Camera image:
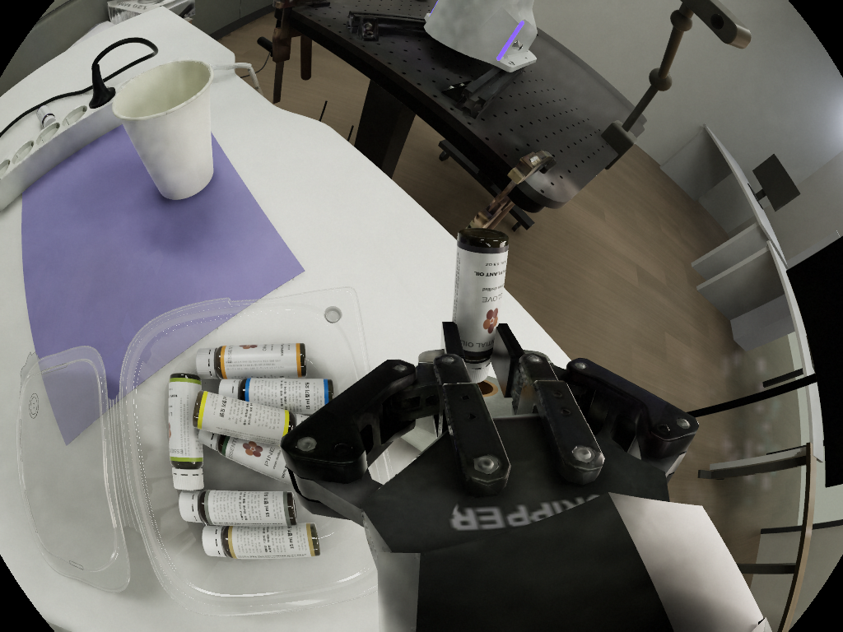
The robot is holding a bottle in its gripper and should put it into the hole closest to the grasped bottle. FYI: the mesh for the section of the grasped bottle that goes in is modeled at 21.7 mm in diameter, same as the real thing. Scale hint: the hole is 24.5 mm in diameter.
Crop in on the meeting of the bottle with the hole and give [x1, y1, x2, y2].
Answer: [370, 220, 570, 420]
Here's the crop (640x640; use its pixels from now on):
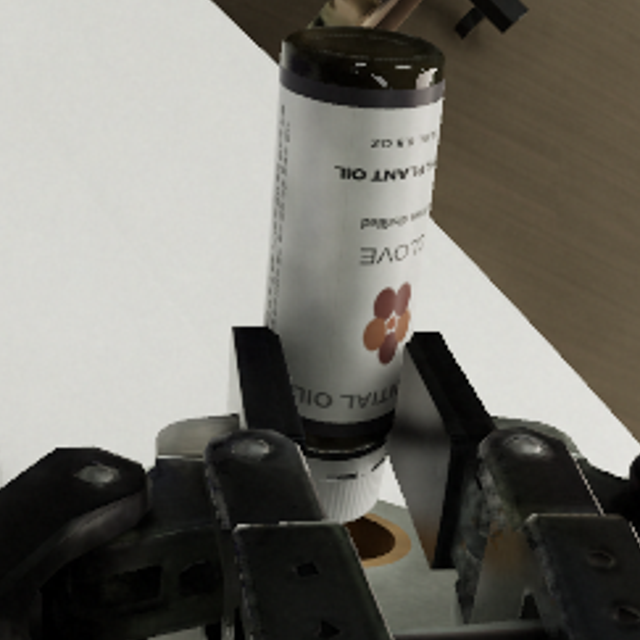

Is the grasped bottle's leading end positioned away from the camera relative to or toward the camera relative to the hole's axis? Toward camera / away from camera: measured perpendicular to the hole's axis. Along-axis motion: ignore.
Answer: Toward

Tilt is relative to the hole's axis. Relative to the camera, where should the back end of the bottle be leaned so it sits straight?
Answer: Away from the camera

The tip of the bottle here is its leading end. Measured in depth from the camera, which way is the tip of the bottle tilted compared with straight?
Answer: Away from the camera

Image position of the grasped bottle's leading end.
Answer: (318, 488)

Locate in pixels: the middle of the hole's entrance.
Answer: (329, 533)

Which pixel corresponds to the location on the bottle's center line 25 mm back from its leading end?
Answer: (333, 365)

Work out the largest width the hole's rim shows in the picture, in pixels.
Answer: 134

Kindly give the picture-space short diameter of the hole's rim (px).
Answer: 50

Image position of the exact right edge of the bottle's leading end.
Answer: (379, 495)

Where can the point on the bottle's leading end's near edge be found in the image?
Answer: (312, 526)

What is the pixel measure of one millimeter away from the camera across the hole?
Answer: 2.0

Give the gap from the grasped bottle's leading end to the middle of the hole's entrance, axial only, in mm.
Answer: 10.1

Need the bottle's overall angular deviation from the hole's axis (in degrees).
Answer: 17
